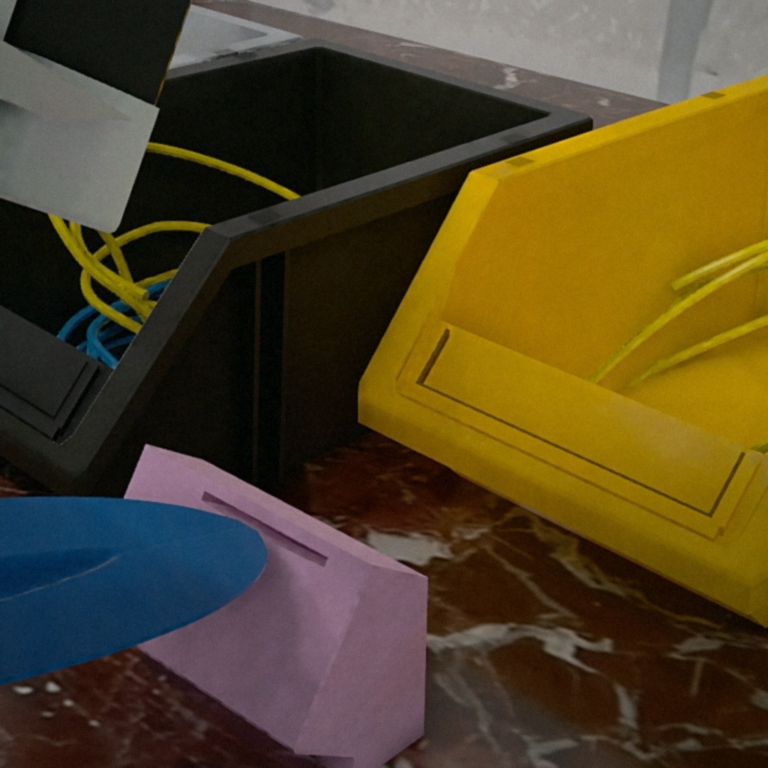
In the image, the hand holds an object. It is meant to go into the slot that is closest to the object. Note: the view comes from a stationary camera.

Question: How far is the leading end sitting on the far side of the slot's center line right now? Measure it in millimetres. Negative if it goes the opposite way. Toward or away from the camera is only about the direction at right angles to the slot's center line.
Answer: -0.5

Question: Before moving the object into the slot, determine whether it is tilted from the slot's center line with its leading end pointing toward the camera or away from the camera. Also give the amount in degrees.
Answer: toward, 5 degrees

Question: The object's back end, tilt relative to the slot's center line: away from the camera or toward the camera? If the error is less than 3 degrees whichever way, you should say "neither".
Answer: away

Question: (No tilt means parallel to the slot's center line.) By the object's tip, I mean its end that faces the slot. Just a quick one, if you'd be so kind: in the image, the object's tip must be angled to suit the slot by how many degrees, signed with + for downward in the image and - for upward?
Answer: +18°

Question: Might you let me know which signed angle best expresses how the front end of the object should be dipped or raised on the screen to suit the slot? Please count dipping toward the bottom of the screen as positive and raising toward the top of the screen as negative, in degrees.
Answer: +18°
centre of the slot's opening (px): [261, 529]
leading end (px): [247, 527]
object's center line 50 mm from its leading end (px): [27, 572]
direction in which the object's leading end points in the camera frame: [0.68, -0.08, 0.73]
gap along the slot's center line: 4.8 mm
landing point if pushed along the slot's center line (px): [262, 531]
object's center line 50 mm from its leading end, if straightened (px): [53, 482]
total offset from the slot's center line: 0.6 mm
